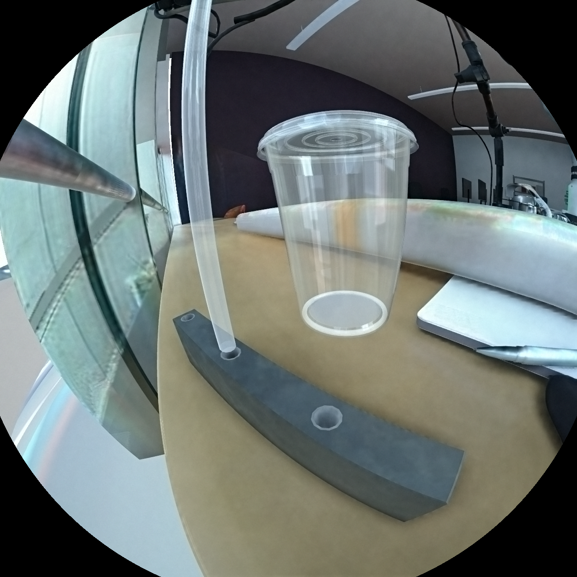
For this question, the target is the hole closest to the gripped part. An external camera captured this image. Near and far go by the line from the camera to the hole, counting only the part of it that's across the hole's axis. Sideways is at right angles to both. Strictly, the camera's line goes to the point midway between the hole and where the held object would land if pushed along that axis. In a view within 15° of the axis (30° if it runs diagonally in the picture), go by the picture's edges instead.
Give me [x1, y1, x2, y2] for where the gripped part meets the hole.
[140, 280, 290, 430]
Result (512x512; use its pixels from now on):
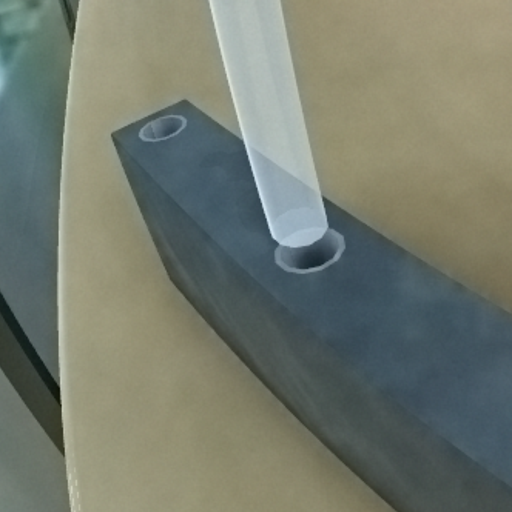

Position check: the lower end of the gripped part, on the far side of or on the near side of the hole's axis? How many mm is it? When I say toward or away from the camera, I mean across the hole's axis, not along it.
Near side, 3.5 mm

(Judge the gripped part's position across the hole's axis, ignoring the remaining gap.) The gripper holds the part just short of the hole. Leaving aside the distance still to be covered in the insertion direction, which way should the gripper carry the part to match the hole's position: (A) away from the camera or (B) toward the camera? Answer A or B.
A

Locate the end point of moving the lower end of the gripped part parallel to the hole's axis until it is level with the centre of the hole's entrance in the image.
(313,269)

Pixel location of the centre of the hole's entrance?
(309,249)

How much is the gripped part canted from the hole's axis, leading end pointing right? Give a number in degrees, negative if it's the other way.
-2

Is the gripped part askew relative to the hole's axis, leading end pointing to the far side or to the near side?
Far side

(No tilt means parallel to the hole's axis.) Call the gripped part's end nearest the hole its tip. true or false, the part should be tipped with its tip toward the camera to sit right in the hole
true

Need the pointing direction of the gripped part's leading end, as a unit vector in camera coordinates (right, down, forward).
[0.03, 0.88, 0.48]

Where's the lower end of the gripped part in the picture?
(299,226)

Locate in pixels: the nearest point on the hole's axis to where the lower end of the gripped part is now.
(296,207)

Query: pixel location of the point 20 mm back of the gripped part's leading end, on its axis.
(257,57)

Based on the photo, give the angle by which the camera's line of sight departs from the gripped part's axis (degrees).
48°

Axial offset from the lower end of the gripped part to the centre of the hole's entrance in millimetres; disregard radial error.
5.8 mm

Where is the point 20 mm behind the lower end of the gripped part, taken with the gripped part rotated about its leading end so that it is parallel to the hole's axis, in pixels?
(248,47)
